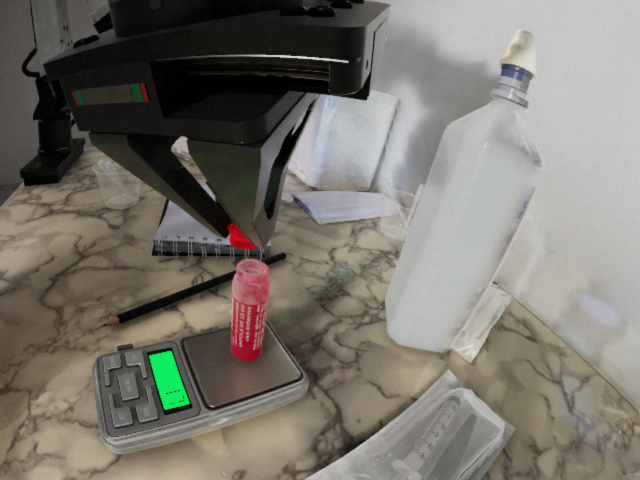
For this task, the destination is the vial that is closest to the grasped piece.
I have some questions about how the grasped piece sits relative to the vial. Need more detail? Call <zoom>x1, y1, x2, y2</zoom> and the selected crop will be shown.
<zoom>200, 200, 300, 300</zoom>
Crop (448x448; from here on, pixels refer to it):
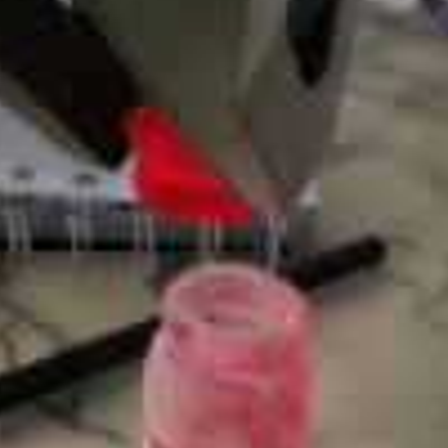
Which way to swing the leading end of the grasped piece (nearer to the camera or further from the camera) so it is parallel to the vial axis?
Further
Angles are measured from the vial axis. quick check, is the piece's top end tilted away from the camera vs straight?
yes
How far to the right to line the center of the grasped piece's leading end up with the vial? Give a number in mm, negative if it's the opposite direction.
4.6
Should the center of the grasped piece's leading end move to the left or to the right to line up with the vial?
Right
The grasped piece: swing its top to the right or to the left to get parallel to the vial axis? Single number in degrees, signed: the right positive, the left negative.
3
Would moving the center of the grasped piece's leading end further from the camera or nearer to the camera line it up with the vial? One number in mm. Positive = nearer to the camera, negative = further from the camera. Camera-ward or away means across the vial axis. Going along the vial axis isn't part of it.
10.0
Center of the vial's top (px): (237, 301)
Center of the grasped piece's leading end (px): (204, 191)
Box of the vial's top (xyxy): [164, 260, 310, 346]
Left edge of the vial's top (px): (163, 294)
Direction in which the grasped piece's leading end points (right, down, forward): [-0.14, 0.92, 0.37]
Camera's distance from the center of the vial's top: 14.7 cm
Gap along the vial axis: 7.2 mm
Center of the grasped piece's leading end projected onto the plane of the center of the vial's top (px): (200, 246)
